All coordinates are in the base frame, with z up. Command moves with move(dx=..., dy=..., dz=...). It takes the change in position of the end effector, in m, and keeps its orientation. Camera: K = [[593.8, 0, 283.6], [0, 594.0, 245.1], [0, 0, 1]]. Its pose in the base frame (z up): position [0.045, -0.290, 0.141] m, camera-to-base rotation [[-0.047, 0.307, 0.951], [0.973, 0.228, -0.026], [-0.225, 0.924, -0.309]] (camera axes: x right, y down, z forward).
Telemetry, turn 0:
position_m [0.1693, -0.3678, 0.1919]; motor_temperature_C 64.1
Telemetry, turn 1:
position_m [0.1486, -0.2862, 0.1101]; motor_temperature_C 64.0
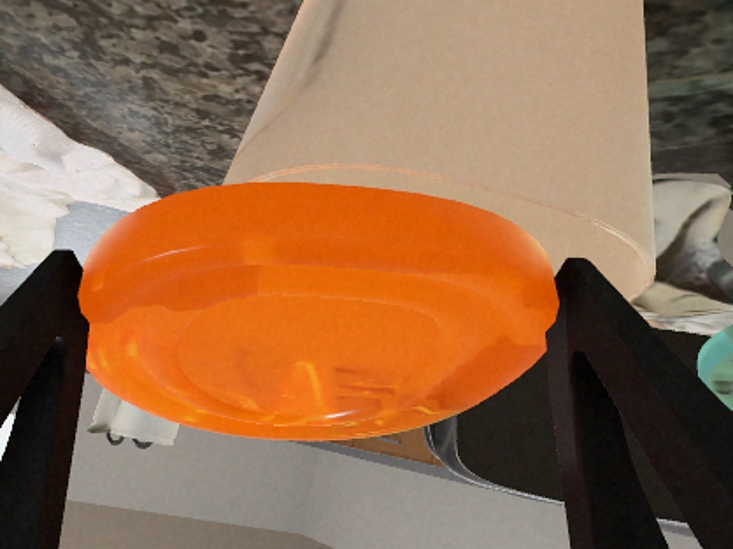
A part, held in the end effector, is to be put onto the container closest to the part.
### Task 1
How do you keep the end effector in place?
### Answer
move(dx=0.0000, dy=0.0000, dz=0.0000)
